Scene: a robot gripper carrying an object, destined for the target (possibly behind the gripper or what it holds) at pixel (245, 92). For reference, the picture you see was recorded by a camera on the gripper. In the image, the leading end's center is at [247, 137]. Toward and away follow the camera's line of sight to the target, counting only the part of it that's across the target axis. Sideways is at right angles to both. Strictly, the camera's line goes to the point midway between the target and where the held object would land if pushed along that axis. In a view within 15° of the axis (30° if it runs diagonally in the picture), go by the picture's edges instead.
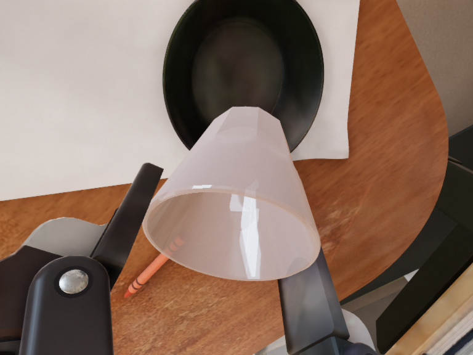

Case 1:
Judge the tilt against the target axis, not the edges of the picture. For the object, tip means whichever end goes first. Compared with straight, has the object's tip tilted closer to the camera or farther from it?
Closer to the camera.

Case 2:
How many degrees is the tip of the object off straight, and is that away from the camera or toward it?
10°, toward the camera

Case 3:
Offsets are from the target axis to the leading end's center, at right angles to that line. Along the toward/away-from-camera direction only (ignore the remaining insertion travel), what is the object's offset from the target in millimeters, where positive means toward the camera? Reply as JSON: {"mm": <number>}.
{"mm": -14}

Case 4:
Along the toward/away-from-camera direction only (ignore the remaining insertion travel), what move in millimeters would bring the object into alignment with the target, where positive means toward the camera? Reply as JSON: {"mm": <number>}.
{"mm": 14}

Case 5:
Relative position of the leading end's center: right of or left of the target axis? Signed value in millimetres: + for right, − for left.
-10

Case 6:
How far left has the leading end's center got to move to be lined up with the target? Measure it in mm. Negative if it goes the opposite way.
-10

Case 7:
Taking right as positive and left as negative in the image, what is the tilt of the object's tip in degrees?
22°
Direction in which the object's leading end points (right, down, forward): [0.14, -0.73, 0.67]

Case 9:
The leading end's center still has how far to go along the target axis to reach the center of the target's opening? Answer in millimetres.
Can't tell exactly when looking along the axis: roughly 8 to 23 mm. A side view would settle it.
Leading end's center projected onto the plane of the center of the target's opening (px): [242, 126]
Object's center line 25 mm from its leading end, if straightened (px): [257, 158]
